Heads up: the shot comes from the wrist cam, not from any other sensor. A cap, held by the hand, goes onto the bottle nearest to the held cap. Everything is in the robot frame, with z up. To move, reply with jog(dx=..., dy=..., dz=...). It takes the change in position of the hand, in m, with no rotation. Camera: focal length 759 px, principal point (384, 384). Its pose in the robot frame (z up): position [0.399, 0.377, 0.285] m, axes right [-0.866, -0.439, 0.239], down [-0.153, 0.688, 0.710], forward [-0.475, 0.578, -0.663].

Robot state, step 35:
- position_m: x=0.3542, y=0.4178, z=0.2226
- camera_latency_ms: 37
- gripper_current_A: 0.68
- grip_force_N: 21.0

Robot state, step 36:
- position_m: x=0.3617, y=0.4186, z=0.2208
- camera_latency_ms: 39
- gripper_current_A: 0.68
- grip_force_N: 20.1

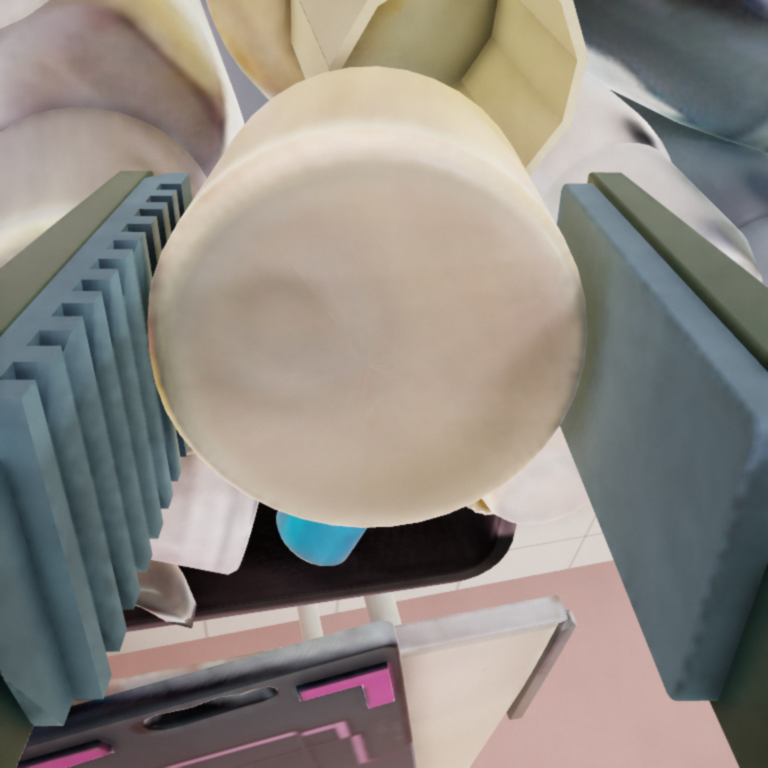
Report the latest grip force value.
20.1 N
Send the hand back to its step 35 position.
jog(dx=-0.0075, dy=-0.0008, dz=0.0018)
